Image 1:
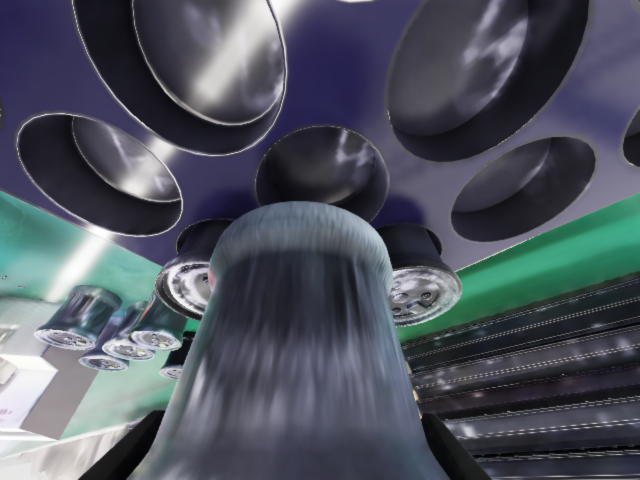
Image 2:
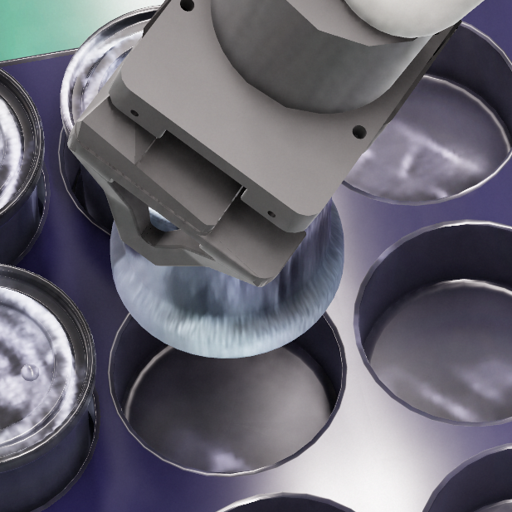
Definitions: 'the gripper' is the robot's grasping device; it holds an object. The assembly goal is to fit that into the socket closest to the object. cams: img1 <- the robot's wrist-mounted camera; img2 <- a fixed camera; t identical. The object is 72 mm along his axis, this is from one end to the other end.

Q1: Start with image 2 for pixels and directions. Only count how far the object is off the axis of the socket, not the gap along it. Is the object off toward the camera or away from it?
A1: away

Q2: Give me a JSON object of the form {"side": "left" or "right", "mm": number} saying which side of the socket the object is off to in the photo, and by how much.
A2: {"side": "right", "mm": 1.4}

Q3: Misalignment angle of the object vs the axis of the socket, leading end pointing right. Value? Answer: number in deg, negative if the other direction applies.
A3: 0.1
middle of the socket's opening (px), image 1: [321, 193]
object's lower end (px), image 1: [303, 267]
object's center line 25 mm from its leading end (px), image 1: [300, 323]
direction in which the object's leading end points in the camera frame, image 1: [-0.01, -0.71, 0.71]
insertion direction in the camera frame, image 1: [-0.01, -0.70, 0.71]
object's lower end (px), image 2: [228, 260]
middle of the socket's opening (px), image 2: [228, 370]
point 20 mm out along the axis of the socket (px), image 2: [227, 337]
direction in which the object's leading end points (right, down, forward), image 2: [-0.03, 0.50, 0.86]
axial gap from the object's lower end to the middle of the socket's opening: 50.8 mm
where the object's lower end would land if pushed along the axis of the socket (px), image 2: [231, 345]
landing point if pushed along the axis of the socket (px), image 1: [306, 198]
